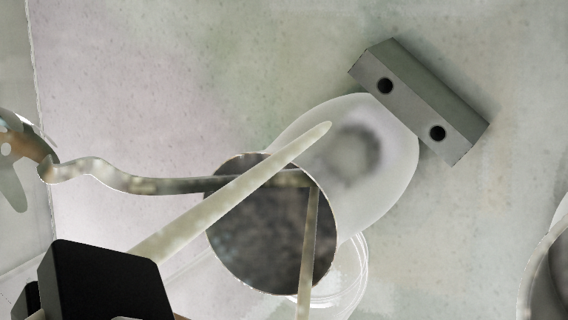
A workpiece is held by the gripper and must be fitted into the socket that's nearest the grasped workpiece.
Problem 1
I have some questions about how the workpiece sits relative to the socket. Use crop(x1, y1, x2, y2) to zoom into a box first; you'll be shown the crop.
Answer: crop(300, 0, 500, 200)
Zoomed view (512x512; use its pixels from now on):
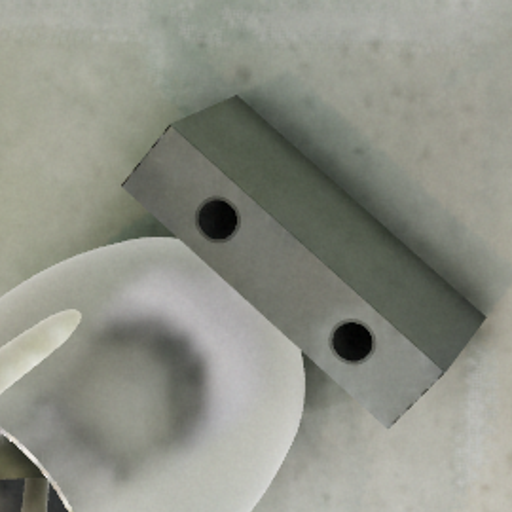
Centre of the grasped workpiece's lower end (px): (74, 315)
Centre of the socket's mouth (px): (217, 219)
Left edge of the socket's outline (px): (198, 217)
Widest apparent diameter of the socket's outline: 40 px
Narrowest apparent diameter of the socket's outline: 38 px
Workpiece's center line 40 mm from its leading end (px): (22, 354)
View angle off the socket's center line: 21°
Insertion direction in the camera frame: [0.44, -0.28, 0.85]
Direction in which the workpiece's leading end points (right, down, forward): [0.28, -0.21, 0.94]
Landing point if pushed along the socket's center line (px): (253, 203)
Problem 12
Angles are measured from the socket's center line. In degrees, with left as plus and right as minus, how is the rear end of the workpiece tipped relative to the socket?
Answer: -10°
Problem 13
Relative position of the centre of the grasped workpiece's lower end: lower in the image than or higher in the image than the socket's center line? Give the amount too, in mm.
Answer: Higher, 4.7 mm
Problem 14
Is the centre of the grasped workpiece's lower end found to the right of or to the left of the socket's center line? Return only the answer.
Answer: Right
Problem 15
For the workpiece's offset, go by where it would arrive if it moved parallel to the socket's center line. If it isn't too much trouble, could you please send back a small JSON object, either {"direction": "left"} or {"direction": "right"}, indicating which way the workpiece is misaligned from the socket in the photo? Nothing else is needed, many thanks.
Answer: {"direction": "right"}
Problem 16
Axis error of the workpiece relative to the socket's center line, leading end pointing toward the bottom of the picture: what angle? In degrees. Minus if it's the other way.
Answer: +6
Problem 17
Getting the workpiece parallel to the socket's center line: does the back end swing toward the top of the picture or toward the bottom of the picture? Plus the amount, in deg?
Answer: Down, 6°
